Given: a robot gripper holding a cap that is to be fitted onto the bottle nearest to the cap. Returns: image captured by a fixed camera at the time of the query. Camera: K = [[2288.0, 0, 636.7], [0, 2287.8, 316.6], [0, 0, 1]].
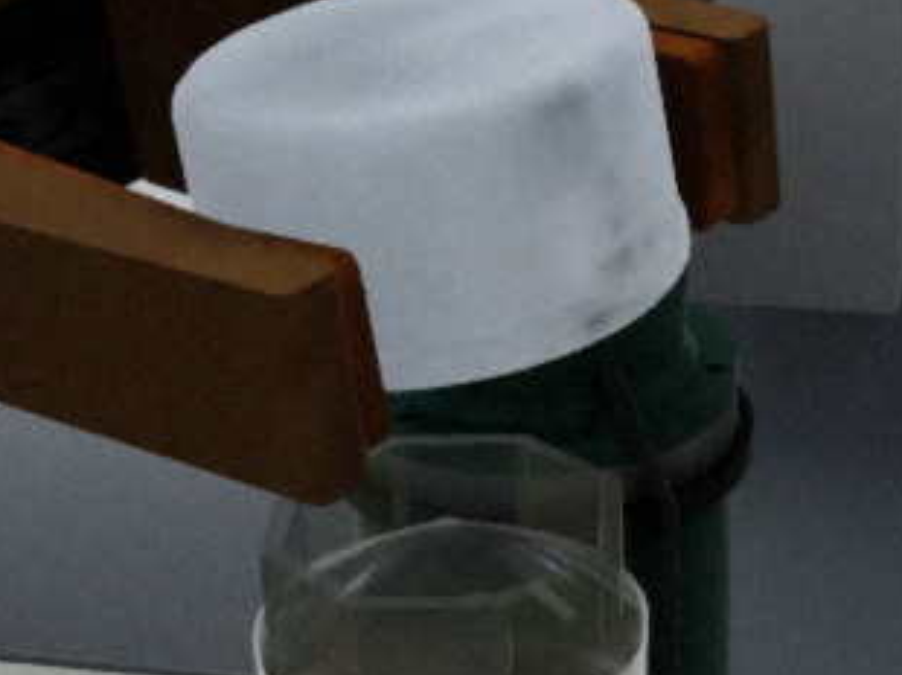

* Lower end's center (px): (453, 281)
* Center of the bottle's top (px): (445, 514)
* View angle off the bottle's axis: 61°
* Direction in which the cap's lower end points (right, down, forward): [0.14, 0.89, 0.43]
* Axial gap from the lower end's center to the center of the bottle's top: 17 mm
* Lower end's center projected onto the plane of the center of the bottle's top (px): (466, 520)
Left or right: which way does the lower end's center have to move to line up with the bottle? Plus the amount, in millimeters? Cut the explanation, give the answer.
Left, 1 mm
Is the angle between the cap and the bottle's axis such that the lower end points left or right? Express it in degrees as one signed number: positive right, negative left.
7
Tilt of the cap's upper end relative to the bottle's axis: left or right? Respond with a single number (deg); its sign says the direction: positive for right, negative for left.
-7
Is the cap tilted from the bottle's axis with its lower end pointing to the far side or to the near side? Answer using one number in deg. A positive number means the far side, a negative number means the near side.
1
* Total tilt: 7°
